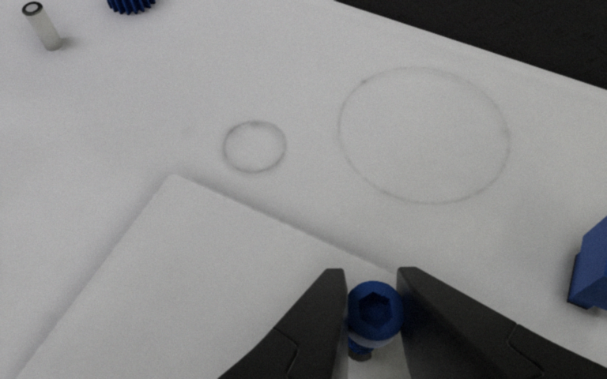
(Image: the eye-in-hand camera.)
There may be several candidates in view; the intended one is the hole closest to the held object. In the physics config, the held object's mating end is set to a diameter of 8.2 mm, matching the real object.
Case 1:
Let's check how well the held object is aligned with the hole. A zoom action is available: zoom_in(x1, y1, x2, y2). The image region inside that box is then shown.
zoom_in(310, 279, 410, 379)
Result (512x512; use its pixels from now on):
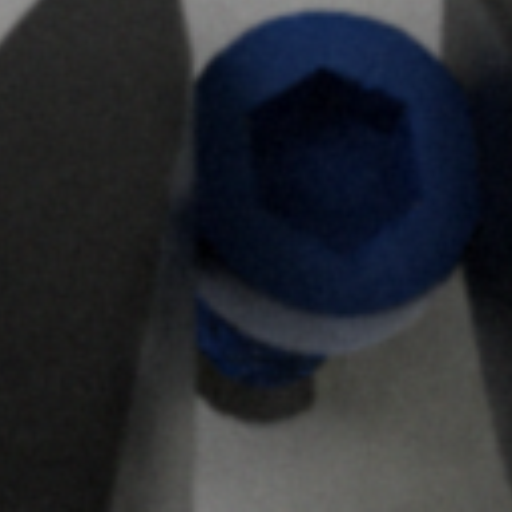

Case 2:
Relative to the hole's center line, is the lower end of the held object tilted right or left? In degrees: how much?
Left, 1°

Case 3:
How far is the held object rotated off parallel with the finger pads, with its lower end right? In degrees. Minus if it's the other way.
-2

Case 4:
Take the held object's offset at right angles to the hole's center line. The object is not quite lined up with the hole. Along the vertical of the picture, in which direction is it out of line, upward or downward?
Upward

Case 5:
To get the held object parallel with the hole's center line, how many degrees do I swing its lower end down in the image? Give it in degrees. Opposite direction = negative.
1

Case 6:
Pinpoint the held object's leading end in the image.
[261, 303]

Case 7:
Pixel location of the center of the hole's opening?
[258, 330]

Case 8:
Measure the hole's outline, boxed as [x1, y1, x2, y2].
[171, 243, 345, 420]

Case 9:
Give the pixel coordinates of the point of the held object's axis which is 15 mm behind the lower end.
[296, 232]

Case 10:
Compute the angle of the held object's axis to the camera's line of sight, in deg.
14°

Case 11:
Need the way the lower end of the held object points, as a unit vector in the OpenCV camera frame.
[0.00, 0.48, 0.87]

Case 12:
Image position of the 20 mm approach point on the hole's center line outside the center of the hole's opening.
[298, 230]

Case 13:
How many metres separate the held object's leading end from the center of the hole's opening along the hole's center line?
Unclear from nearly end-on: probably 0.0000 to 0.0110 m. A side view would settle it.

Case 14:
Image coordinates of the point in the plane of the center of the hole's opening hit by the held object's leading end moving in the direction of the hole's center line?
[257, 316]
